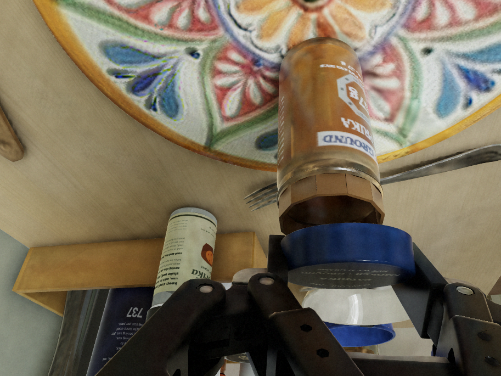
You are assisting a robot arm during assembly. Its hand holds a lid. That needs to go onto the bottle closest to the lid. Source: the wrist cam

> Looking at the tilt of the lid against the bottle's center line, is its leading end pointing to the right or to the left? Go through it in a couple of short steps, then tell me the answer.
Leading end at (344, 243)
10 mm back along its center line: (345, 268)
If it were straight, that would be at (346, 267)
The difference has a component of 0.9 px to the left
At about 2.64 px/mm, that's 0.9 / 2.64 = 0.3 mm
Its rear end leans asin(0.3 / 10) = 2° that way, so its leading end points to the right
Final answer: right
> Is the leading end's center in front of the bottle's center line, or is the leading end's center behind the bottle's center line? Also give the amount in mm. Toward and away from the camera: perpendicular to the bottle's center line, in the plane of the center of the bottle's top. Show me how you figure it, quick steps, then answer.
Leading end at (344, 243), bottle at (330, 224)
Gap along the axis ≈ 11.6 mm
Pushed straight on, it lands at (342, 218)
Its miss has a component of 4.6 px toward the viewer
Scale that way ≈ 1.21 px/mm
Offset = 4.6 / 1.21 = 3.8 mm
Final answer: in front, 3.8 mm
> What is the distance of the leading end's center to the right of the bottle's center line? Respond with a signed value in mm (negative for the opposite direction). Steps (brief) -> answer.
Leading end at (344, 243), bottle at (330, 224)
Gap along the axis ≈ 11.6 mm
Pushed straight on, it lands at (342, 218)
Its miss has a component of 11.7 px to the right
Scale that way ≈ 2.41 px/mm
Offset = 11.7 / 2.41 = 4.9 mm
Final answer: +4.9
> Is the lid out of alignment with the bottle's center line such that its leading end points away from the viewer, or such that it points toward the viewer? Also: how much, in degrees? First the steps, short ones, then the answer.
If it were straight, the lid would be seen about 63° from end-on
It's seen about 74° from end-on
Its rear end leans 74 - 63 = 11° away from the viewer, so its leading end points toward the viewer
Final answer: toward, 11°
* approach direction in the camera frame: [0.03, -0.81, 0.58]
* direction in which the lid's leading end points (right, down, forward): [0.03, -0.91, 0.42]
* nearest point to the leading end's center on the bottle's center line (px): (332, 248)
